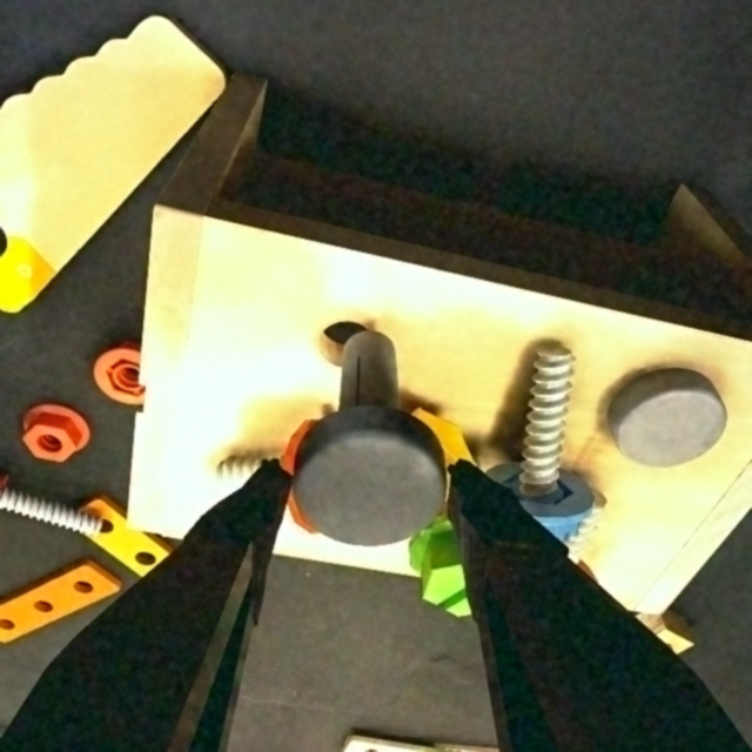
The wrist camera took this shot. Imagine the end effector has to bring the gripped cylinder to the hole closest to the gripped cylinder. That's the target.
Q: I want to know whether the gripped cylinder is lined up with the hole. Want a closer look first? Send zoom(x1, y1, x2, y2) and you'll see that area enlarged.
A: zoom(170, 250, 470, 550)
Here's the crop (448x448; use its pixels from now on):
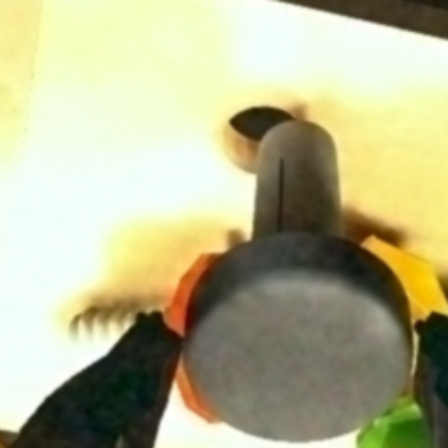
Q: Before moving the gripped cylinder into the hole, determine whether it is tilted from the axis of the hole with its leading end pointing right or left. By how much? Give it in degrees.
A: 0°
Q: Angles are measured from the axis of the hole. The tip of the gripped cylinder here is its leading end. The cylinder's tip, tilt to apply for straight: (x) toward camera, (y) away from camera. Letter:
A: x
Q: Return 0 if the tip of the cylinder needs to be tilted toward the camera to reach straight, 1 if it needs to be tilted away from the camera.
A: 0
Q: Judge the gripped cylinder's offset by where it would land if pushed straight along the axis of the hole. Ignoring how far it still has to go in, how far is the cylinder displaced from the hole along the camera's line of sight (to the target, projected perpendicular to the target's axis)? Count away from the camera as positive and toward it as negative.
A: -4.9 mm
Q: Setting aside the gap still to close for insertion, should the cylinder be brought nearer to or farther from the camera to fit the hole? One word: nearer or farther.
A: farther
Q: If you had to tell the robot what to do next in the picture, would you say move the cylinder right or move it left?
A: I'd say move it left.
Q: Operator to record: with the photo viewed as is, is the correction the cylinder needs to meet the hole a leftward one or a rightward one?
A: Leftward
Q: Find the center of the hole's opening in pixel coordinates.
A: (264, 142)
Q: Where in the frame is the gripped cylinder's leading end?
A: (297, 152)
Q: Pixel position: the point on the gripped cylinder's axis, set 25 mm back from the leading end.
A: (297, 236)
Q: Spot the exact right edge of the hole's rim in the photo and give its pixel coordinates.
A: (307, 142)
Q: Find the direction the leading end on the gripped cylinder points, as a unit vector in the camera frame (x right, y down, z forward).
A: [-0.01, -0.57, 0.82]
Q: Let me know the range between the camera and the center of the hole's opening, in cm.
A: 20.9 cm
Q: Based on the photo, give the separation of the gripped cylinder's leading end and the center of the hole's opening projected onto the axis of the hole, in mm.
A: 9.9
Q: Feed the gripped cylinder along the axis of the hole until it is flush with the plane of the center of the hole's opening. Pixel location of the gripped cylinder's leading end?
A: (297, 121)
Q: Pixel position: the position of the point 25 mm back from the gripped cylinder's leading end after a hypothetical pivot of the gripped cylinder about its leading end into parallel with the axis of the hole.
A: (298, 242)
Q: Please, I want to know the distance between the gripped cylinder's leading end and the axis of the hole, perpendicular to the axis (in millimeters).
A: 7.9
